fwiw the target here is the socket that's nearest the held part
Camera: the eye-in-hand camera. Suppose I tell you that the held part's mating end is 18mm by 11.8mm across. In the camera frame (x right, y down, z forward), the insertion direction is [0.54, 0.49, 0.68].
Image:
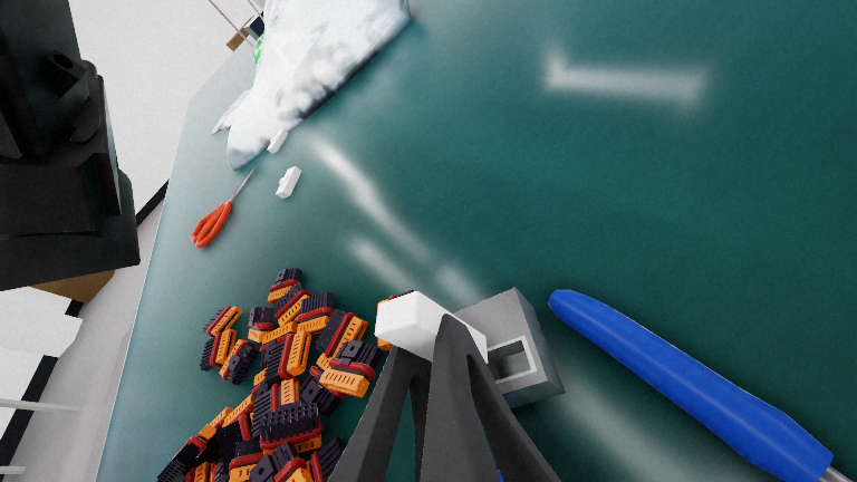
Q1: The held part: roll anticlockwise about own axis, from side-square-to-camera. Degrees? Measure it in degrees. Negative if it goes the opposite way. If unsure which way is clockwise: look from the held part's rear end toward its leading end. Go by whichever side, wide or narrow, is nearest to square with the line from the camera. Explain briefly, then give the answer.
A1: Across its leading end, its midline runs from (468, 340) to (469, 368)
Square to the camera, that would run from (475, 341) to (462, 367)
So it's rolled about 34° anticlockwise
Final answer: +34
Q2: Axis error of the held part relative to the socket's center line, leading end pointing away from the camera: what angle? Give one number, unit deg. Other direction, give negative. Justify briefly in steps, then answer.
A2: Leading end at (469, 354)
30 mm back along its center line: (426, 330)
If it were straight, that would be at (431, 333)
The difference has a component of 5.7 px further from the camera
At about 2.19 px/mm, that's 5.7 / 2.19 = 2.6 mm
Its rear end leans asin(2.6 / 30) = 5° that way, so its leading end points nearer to the camera
Final answer: -5
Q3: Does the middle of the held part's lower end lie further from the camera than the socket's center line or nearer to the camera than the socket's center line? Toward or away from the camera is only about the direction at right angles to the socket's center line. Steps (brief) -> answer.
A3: Leading end at (469, 354), socket at (505, 360)
Gap along the axis ≈ 18.1 mm
Pushed straight in, it lands at (486, 364)
Its miss has a component of 15.7 px further from the camera
Scale that way ≈ 2.09 px/mm
Offset = 15.7 / 2.09 = 7.5 mm
Final answer: Further
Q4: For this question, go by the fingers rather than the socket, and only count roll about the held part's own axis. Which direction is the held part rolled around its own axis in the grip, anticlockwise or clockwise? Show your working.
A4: Across its leading end, its midline runs from (468, 340) to (469, 368)
Square in the fingers, that would run from (466, 341) to (471, 368)
So it's rolled about 8° clockwise
Final answer: Clockwise
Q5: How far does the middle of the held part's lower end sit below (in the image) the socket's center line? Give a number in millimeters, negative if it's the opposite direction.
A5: +5.7
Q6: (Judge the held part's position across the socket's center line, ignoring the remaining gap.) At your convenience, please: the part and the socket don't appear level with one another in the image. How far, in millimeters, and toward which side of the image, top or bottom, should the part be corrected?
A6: Toward the top, 5.7 mm
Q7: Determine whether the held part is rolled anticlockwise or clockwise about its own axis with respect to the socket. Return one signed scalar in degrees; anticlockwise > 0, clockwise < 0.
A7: -9
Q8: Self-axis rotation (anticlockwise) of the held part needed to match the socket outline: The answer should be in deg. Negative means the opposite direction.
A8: +9
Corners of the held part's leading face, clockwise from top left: (451, 344), (486, 336), (489, 364), (451, 371)
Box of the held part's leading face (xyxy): [451, 336, 489, 371]
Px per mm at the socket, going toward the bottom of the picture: 2.3
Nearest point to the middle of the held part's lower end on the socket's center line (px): (489, 350)
